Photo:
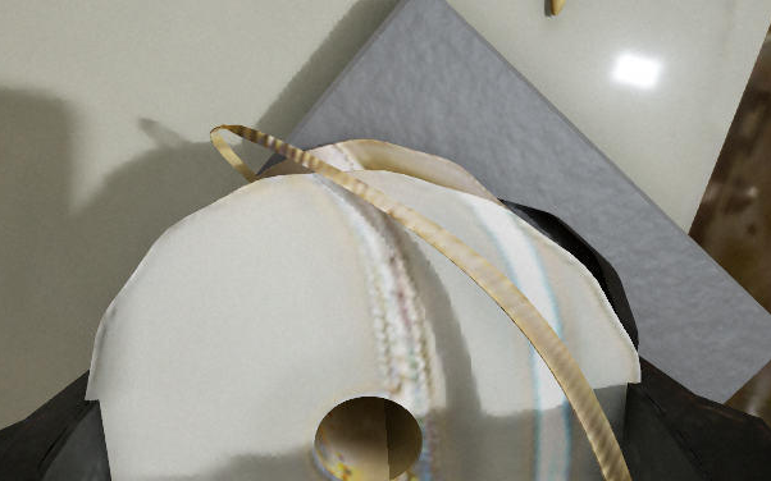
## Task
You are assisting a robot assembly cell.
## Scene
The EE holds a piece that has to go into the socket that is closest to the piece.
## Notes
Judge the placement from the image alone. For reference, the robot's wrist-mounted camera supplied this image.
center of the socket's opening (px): [464, 368]
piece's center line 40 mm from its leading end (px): [371, 430]
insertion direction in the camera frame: [-0.05, -0.23, 0.97]
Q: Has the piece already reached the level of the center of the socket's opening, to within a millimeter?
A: no
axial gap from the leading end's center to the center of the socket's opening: 3.4 mm
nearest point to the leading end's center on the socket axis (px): [467, 376]
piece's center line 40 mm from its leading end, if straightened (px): [373, 430]
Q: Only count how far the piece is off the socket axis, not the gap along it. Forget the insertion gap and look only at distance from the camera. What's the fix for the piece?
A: Move it away from the camera.
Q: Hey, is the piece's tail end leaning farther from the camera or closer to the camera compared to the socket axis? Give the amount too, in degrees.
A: closer, 0.1°
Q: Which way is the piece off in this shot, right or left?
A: It's off to the left.
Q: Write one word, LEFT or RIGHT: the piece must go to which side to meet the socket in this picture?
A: RIGHT
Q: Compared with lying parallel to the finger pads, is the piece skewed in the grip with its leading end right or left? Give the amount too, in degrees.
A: right, 0.3°
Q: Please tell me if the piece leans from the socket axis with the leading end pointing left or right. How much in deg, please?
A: right, 0.3°
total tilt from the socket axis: 0.3°
